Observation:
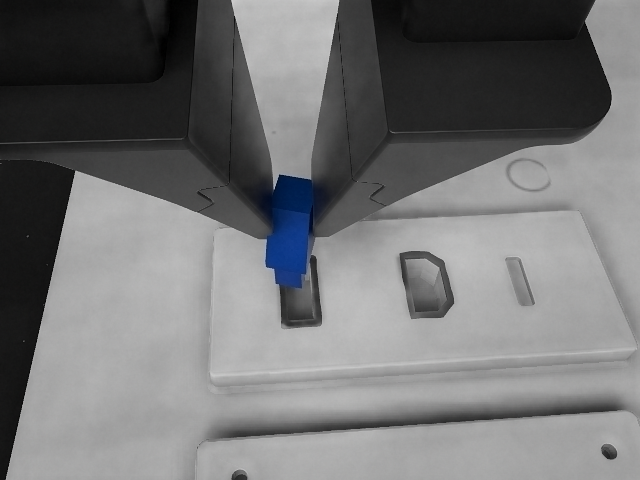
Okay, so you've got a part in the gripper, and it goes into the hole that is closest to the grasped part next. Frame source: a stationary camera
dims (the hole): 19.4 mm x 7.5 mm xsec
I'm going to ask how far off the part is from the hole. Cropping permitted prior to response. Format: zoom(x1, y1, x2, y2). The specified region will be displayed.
zoom(190, 140, 390, 340)
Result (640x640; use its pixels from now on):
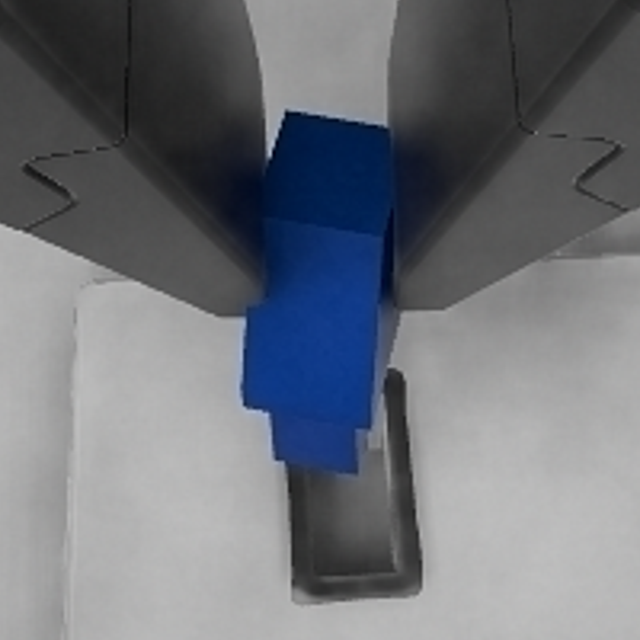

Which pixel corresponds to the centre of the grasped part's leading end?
(341, 371)

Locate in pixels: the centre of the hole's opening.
(350, 480)

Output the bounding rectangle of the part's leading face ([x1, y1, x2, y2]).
[273, 275, 405, 475]

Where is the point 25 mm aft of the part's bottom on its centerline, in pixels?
(333, 181)

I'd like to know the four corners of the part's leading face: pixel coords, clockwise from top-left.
(326, 275), (405, 288), (357, 475), (273, 460)

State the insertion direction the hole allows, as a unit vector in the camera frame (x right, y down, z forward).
[-0.02, 0.59, 0.81]

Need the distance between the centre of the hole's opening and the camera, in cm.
17.1 cm

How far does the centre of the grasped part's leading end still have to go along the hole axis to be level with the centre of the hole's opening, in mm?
18.0 mm

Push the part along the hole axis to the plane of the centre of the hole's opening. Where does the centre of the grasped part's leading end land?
(344, 485)

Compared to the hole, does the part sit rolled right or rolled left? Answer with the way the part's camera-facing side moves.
Left

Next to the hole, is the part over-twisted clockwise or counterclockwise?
clockwise

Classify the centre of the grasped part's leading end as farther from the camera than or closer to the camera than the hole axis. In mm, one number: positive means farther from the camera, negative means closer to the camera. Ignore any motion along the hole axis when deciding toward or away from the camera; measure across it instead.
-0.5

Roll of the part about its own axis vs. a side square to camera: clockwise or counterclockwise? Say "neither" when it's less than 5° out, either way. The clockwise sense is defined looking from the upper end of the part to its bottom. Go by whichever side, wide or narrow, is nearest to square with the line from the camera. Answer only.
Clockwise

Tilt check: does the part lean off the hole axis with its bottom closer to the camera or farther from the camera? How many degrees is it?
Farther, 1.8°

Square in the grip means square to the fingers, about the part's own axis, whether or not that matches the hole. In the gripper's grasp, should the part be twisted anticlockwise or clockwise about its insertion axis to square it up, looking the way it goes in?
Anticlockwise
